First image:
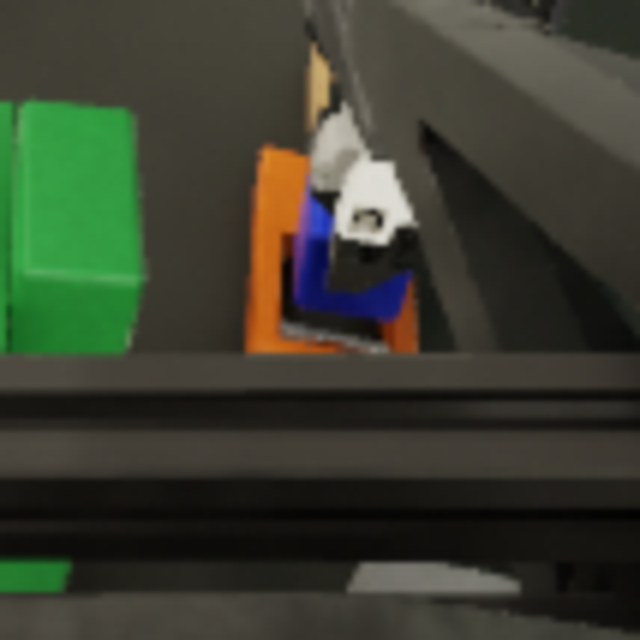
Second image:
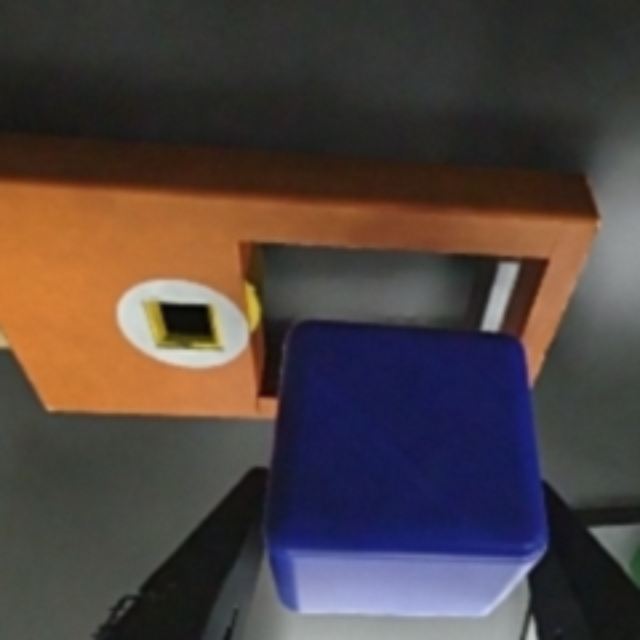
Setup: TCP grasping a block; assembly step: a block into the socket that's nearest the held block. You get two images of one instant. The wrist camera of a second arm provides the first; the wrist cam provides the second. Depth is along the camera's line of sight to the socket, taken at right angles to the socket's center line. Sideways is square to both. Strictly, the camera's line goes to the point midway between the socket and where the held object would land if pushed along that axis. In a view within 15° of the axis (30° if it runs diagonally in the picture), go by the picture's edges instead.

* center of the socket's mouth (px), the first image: (336, 293)
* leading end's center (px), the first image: (344, 279)
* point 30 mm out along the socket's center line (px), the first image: (357, 241)
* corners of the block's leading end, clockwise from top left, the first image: (296, 235), (392, 249), (396, 325), (294, 310)
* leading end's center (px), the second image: (398, 379)
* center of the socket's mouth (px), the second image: (385, 336)
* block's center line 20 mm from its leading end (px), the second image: (398, 474)
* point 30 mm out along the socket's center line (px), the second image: (387, 462)
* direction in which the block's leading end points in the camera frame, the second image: [0.00, -0.85, 0.52]
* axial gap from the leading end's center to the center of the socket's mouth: 11.4 mm
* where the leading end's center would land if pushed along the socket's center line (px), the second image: (397, 335)
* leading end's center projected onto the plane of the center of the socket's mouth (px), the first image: (337, 298)
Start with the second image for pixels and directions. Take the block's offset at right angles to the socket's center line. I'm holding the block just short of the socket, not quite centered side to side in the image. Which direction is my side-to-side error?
Rightward.
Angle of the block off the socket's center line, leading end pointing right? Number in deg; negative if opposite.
2
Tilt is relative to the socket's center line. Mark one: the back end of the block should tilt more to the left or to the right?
right
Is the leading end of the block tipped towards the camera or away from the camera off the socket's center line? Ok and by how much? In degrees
5° towards
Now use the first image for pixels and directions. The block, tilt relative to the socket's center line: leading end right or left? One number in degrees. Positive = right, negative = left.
5
